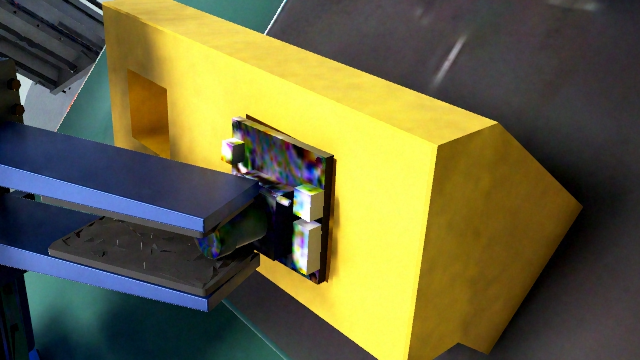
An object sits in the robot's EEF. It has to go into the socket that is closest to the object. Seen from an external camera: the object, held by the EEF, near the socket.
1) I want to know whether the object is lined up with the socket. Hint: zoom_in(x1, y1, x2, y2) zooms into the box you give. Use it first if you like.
zoom_in(160, 0, 440, 280)
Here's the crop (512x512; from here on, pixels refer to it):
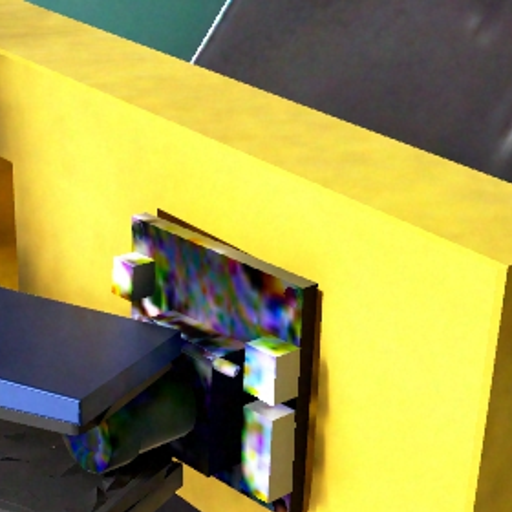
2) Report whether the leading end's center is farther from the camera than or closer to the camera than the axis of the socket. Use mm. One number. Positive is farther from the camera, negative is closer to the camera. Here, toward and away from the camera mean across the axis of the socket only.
-0.2
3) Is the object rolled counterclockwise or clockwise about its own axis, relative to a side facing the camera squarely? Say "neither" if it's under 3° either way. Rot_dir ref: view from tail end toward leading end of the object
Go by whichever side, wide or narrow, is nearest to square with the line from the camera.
Clockwise
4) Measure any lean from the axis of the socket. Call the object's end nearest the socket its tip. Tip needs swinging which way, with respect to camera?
Toward the camera.
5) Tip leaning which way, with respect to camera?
Away from the camera.
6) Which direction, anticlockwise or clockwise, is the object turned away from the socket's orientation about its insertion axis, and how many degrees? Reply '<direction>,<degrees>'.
anticlockwise,2
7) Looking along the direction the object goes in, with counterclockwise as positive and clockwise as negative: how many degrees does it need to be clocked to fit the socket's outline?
-2°
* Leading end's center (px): (222, 360)
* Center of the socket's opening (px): (231, 360)
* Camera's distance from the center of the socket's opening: 19.8 cm
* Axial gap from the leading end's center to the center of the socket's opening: 1.7 mm
